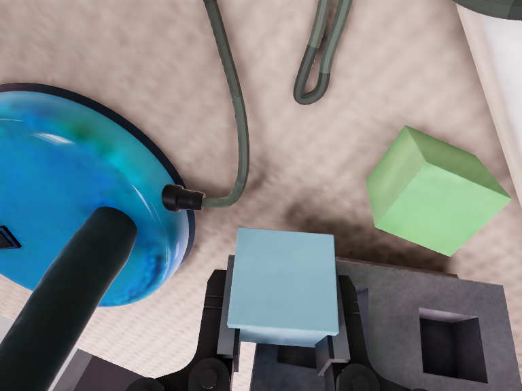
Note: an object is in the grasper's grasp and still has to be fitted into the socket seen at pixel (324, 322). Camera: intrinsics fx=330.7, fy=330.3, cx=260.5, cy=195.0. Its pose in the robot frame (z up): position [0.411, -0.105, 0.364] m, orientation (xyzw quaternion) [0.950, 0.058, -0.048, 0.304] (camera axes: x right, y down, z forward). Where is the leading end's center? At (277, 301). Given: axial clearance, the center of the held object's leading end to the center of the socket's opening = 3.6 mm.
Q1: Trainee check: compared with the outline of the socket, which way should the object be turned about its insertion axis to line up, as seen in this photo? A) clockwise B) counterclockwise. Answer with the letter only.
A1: A
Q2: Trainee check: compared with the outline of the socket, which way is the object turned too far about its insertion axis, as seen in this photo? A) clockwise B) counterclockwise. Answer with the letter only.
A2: B
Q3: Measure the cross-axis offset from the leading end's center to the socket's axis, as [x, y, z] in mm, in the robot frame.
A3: [21.6, -2.3, 4.5]
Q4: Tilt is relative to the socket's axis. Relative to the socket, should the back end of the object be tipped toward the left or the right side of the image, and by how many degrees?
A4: Toward the left side, 2 degrees
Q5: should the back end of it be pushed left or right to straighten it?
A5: left
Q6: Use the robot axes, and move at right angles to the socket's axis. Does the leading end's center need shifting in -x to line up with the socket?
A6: No
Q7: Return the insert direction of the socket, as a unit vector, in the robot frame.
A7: [0.00, -0.89, -0.45]
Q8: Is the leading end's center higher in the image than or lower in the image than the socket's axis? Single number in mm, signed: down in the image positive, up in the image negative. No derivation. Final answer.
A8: -8.2
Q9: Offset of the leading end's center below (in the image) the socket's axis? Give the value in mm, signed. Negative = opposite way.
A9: -8.2
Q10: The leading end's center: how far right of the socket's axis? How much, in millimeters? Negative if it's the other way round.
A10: -20.6
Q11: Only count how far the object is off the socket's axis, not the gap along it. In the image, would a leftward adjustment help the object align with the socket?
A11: No
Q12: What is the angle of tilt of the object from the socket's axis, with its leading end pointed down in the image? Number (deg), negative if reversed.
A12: +3
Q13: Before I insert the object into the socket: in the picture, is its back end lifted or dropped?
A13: Lifted
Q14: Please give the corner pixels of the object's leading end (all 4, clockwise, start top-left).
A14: (240, 260), (316, 266), (318, 347), (232, 341)
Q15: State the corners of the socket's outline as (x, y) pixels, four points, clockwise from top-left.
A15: (286, 274), (368, 287), (368, 378), (276, 362)
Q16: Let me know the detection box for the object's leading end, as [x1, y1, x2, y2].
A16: [232, 260, 318, 347]
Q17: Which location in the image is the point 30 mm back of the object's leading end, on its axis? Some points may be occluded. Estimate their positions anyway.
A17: (284, 281)
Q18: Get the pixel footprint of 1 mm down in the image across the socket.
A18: 2.5
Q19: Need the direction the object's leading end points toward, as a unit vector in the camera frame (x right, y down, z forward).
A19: [-0.05, 0.51, 0.86]
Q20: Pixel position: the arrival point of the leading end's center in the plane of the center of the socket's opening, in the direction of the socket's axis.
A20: (276, 303)
